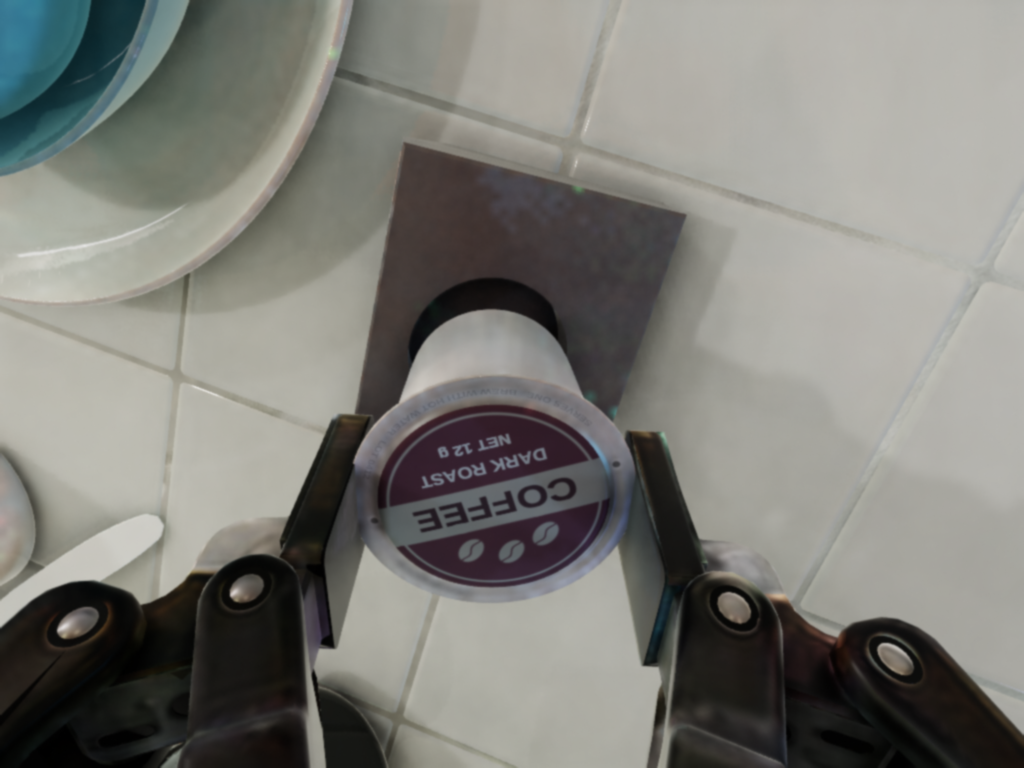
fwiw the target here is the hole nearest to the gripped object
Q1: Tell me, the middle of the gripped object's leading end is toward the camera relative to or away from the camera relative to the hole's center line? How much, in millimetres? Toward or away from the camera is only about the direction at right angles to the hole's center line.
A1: Away, 2 mm
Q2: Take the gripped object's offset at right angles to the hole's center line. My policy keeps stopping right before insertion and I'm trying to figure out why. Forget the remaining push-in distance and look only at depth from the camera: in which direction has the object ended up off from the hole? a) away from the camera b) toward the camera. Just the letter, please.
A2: a
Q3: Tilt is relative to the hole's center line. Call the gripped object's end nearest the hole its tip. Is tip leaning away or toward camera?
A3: toward
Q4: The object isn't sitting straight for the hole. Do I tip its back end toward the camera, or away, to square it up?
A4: Toward
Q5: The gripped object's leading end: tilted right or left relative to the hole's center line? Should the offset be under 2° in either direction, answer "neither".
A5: Right
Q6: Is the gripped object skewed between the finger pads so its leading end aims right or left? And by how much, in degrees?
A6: Left, 2°
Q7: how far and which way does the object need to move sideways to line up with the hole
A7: 1 mm right
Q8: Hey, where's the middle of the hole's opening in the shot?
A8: (488, 355)
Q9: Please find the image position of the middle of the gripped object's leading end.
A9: (491, 379)
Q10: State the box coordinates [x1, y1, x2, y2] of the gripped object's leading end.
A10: [412, 307, 568, 444]
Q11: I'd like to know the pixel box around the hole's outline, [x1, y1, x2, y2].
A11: [408, 277, 566, 425]
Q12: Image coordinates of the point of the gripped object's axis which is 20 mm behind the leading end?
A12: (492, 424)
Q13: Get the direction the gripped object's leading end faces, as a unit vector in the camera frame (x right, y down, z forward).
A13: [-0.04, -0.48, 0.87]
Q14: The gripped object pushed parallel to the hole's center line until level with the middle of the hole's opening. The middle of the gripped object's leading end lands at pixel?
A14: (486, 365)
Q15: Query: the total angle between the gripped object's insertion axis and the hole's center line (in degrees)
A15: 7°
